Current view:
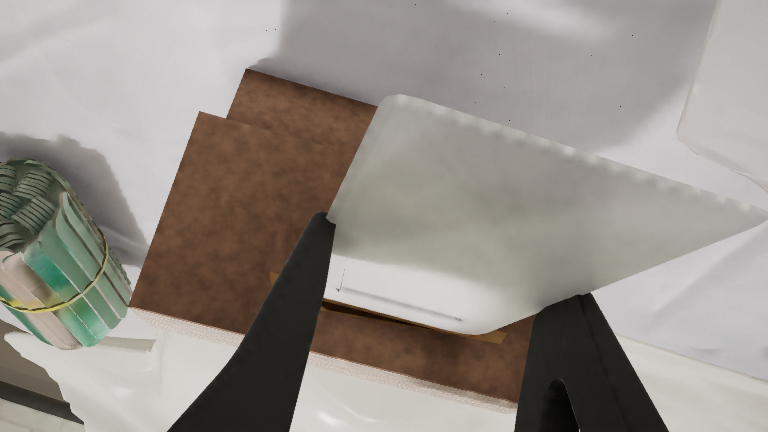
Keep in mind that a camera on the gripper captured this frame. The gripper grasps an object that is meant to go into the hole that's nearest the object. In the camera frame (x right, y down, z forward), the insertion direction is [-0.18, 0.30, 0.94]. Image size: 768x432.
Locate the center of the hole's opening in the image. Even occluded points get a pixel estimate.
(388, 315)
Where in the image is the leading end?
(386, 313)
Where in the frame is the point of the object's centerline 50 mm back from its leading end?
(465, 255)
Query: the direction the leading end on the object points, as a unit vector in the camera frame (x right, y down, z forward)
[-0.24, 0.32, 0.92]
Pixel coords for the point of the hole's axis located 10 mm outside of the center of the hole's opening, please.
(396, 307)
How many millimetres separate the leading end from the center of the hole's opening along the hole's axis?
Can't tell exactly from nearly end-on: probably 0 to 9 mm. A side view would help.
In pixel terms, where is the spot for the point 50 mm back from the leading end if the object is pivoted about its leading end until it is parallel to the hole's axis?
(447, 260)
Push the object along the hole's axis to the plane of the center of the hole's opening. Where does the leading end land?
(380, 318)
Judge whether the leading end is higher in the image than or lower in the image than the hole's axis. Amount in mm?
Lower, 1 mm
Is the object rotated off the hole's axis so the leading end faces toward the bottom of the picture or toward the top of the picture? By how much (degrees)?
Down, 1 degree
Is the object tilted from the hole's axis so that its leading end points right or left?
Left
